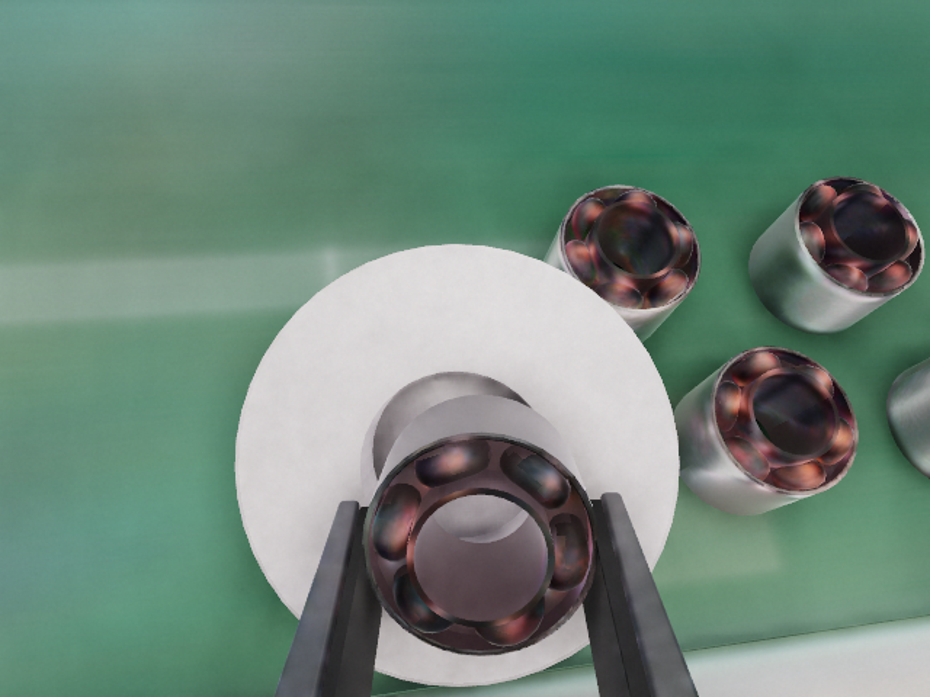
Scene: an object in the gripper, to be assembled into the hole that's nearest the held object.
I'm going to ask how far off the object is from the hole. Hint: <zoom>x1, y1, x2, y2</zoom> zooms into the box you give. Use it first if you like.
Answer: <zoom>320, 260, 720, 660</zoom>
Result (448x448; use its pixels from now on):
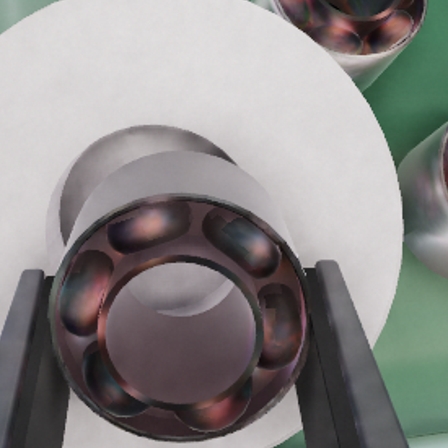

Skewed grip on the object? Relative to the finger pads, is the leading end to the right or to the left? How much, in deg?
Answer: 0.0°

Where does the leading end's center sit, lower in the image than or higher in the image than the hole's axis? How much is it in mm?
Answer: Lower, 4 mm

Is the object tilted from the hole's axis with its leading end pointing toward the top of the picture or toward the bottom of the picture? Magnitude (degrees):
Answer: Up, 8.1°

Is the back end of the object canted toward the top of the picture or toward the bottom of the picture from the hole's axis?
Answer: Down

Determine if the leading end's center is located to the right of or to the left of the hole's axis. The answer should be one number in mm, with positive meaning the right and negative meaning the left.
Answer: 6

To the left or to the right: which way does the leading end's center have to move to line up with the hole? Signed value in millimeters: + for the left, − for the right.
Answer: 6

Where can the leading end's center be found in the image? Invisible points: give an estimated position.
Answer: (179, 256)

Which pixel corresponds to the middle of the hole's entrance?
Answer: (152, 232)

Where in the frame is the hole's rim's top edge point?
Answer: (152, 124)

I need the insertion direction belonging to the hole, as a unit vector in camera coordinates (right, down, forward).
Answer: [0.02, -0.02, 1.00]

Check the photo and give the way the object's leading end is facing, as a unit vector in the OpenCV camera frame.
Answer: [0.02, -0.16, 0.99]

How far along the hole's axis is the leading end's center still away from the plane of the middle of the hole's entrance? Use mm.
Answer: Hard to tell from nearly end-on: roughly 3 to 22 mm. A look from the side would settle it.

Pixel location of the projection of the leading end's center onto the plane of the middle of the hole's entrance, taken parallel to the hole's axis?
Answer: (179, 251)

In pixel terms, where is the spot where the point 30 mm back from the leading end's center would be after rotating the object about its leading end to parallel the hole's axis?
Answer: (180, 292)
